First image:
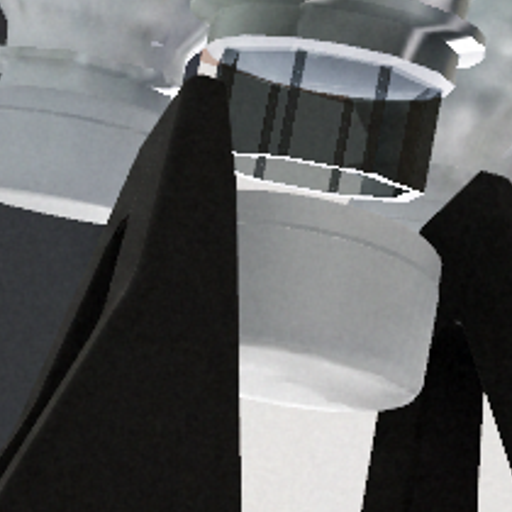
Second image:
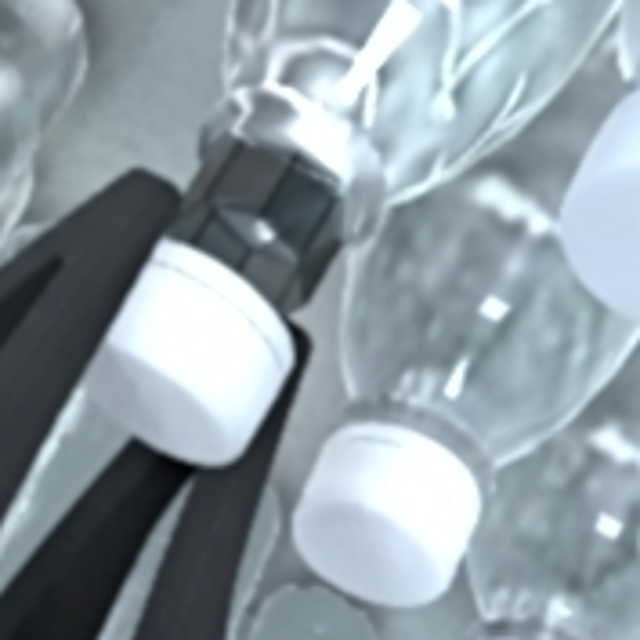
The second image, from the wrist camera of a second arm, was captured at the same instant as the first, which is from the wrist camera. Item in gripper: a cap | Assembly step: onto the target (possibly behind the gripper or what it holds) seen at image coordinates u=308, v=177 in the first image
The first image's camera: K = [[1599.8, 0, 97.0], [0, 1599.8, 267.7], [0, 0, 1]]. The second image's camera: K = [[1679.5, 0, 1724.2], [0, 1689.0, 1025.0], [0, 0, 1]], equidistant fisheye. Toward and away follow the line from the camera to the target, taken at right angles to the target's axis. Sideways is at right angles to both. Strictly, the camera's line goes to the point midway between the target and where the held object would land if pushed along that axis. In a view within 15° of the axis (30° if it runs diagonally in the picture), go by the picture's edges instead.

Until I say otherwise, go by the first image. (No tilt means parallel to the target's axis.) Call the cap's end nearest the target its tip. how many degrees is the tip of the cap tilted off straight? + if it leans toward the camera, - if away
-12°

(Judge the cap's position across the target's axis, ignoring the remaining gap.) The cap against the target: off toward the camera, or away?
toward the camera

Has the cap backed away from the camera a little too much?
No
